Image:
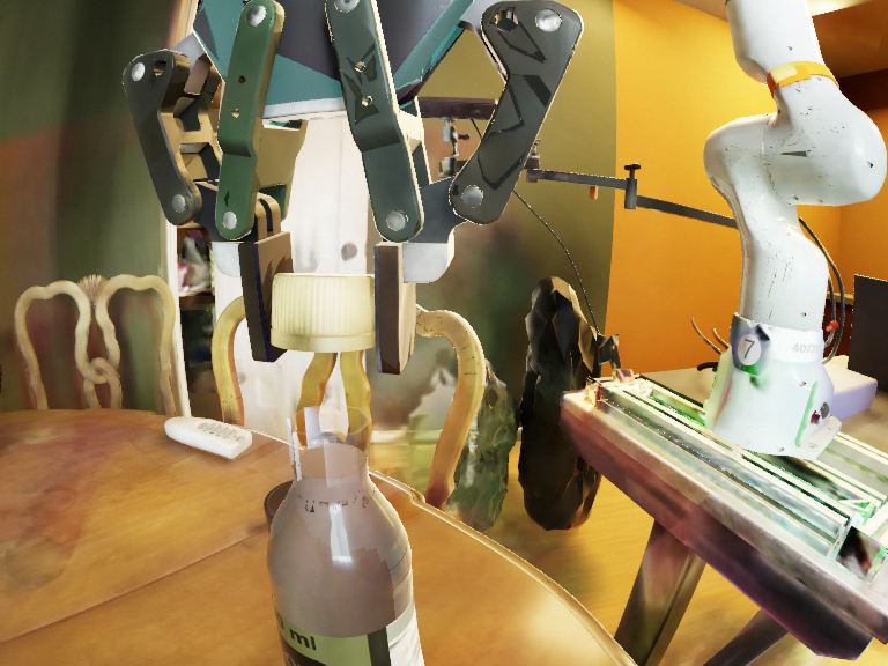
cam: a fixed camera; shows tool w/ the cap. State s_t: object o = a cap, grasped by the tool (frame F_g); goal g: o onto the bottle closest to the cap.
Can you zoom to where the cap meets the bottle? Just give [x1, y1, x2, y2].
[190, 240, 430, 480]
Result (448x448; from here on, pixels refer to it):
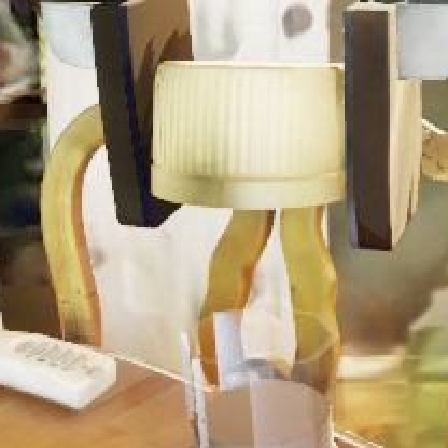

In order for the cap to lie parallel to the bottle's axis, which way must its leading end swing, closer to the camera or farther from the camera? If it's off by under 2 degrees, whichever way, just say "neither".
farther

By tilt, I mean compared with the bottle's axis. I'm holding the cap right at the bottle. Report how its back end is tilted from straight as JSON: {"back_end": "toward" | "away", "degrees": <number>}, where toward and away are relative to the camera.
{"back_end": "away", "degrees": 4.0}

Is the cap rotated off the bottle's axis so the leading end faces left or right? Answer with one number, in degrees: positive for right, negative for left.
-1.5
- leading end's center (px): [253, 189]
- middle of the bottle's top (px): [259, 334]
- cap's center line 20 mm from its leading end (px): [255, 63]
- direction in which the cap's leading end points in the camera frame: [-0.04, 0.99, 0.15]
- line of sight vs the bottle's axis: 66.3 degrees
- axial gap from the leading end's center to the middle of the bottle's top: 25.4 mm
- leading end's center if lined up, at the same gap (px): [254, 189]
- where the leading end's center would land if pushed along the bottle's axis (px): [259, 334]
